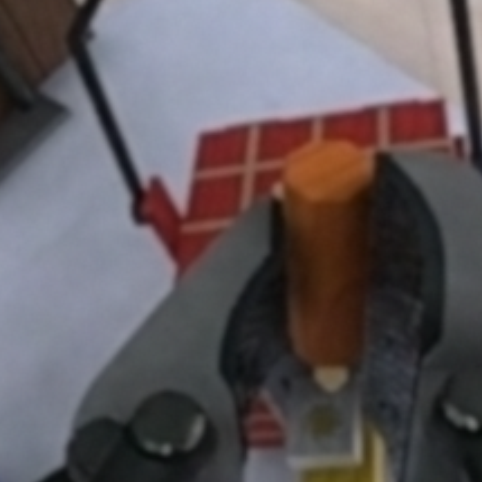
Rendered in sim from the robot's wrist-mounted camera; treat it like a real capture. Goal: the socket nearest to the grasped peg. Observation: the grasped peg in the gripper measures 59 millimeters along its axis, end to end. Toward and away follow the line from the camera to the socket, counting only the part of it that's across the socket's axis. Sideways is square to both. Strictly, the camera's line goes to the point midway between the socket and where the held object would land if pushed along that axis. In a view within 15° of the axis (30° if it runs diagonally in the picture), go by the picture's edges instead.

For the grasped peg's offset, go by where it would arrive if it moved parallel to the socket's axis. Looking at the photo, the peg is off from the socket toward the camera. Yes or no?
Yes
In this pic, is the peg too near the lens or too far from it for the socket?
Too near
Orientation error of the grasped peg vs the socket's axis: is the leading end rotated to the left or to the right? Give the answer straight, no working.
left
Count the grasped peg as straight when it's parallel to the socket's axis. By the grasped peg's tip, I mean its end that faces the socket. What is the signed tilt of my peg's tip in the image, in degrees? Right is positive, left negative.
-13°
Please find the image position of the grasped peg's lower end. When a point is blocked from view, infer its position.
(331, 383)
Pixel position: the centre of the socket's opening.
(320, 419)
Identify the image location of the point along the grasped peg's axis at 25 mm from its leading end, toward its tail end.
(330, 309)
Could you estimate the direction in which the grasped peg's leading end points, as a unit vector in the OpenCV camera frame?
[0.00, 0.66, 0.75]
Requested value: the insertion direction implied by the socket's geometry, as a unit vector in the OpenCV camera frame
[0.21, 0.59, 0.78]
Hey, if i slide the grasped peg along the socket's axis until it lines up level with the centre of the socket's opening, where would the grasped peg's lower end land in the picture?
(352, 427)
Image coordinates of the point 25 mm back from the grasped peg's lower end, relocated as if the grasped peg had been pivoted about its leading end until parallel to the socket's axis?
(300, 320)
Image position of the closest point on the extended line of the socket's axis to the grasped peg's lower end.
(295, 375)
